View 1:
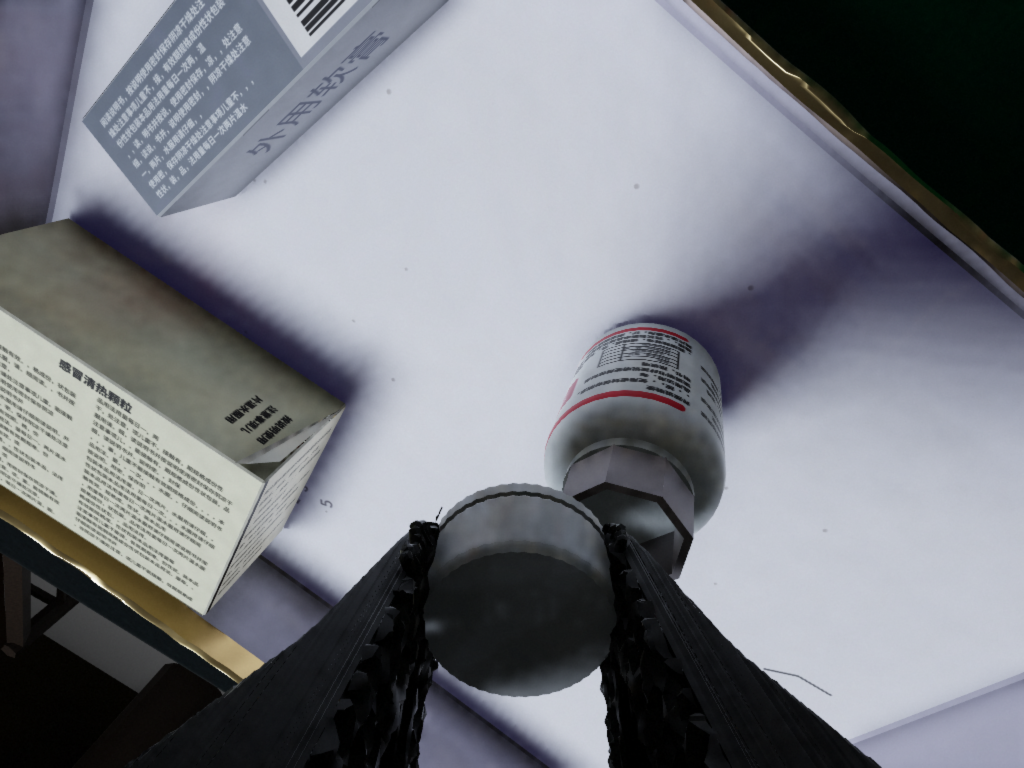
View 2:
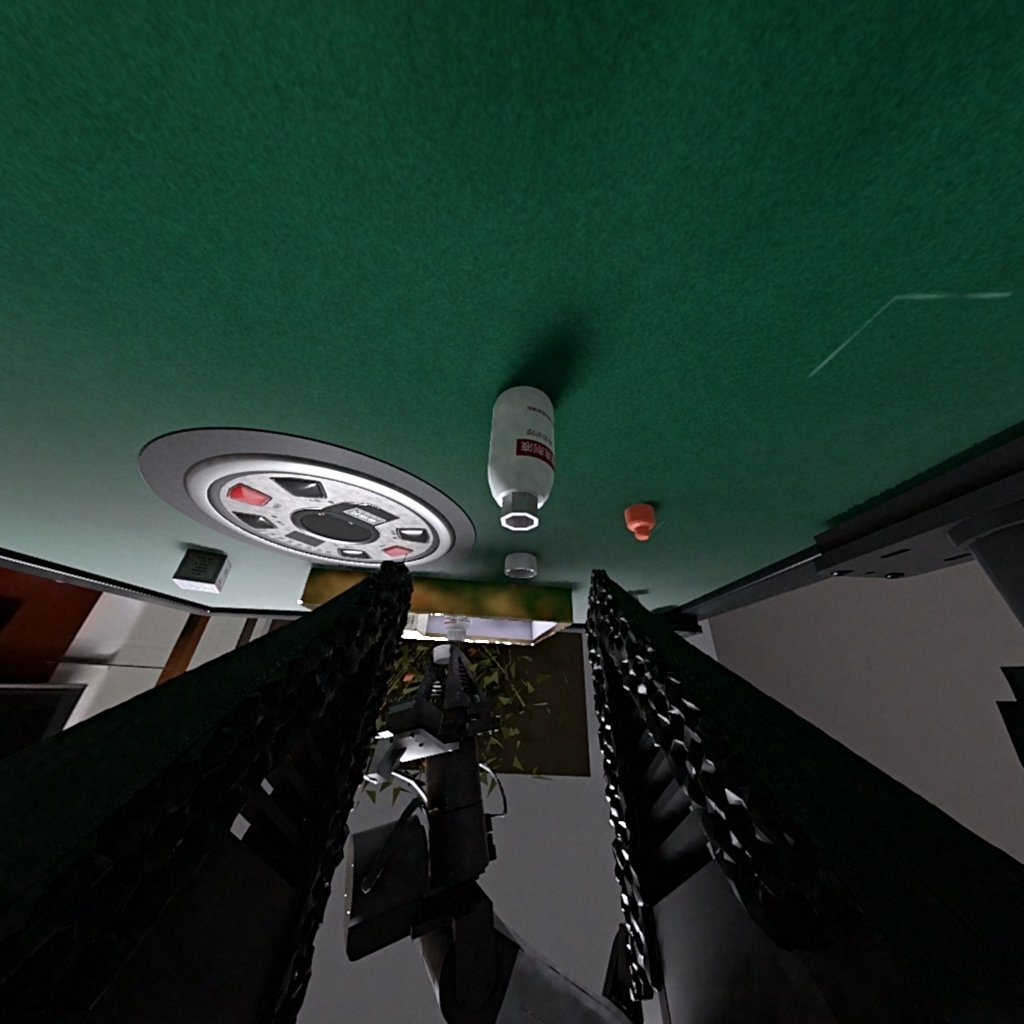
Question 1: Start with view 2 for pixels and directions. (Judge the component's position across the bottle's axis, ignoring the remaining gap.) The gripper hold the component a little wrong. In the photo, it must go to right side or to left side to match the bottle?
Right side

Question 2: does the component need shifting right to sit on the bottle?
yes

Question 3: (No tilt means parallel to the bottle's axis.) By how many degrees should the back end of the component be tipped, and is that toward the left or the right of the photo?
8°, toward the left.

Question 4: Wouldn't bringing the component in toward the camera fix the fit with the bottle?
Yes

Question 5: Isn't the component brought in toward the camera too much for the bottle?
No

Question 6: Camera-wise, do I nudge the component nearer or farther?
nearer

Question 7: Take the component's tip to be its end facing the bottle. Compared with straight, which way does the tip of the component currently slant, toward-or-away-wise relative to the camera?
Away from the camera

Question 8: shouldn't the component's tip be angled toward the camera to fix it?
yes
